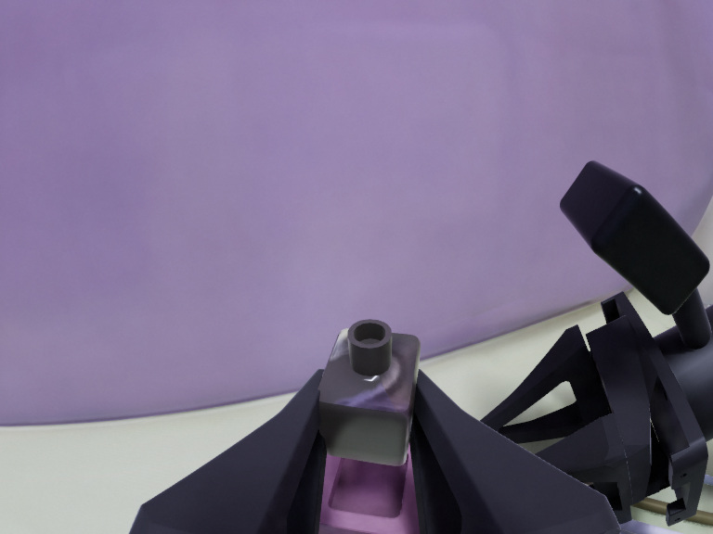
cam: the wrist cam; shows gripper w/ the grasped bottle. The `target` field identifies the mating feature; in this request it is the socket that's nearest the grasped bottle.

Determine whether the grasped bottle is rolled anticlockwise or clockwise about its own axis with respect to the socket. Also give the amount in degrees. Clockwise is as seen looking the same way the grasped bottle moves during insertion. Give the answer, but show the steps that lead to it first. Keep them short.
Across its lower end, its midline runs from [335, 417] to [410, 429]
Matched to the socket, that would run from [335, 418] to [411, 428]
So it's rolled about 1° clockwise
So: Clockwise, 1°
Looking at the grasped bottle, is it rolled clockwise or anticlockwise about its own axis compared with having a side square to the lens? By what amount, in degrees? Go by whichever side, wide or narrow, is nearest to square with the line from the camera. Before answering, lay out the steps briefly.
Across its lower end, its midline runs from [335, 417] to [410, 429]
Square to the camera, that would run from [334, 422] to [411, 424]
So it's rolled about 9° clockwise
So: Clockwise, 9°
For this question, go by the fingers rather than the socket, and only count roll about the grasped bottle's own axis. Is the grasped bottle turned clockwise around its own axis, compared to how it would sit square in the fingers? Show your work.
Across its lower end, its midline runs from [335, 417] to [410, 429]
Square in the fingers, that would run from [334, 423] to [411, 422]
So it's rolled about 12° clockwise
So: Yes
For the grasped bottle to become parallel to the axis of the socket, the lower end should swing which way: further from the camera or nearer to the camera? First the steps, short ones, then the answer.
If it were straight, the grasped bottle would be seen about 38° from end-on
It's seen about 34° from end-on
Its top leans 38 - 34 = 4° nearer to the camera, so its lower end points further from the camera
So: Nearer
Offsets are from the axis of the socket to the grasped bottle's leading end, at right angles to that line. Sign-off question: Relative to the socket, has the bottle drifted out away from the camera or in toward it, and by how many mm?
In toward the camera, 4.1 mm
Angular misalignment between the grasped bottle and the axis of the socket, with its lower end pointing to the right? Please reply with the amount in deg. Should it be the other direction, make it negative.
0
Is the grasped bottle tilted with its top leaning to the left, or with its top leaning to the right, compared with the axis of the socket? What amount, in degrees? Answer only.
0°
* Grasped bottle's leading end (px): [372, 423]
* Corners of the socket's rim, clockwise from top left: [345, 442], [409, 450], [400, 519], [326, 507]
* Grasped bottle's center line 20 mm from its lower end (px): [373, 387]
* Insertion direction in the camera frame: [0.01, 0.89, 0.45]
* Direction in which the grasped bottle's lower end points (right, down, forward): [0.01, 0.86, 0.52]
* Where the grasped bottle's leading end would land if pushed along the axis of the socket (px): [370, 486]
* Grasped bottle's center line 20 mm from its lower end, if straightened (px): [374, 383]
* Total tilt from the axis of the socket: 4°
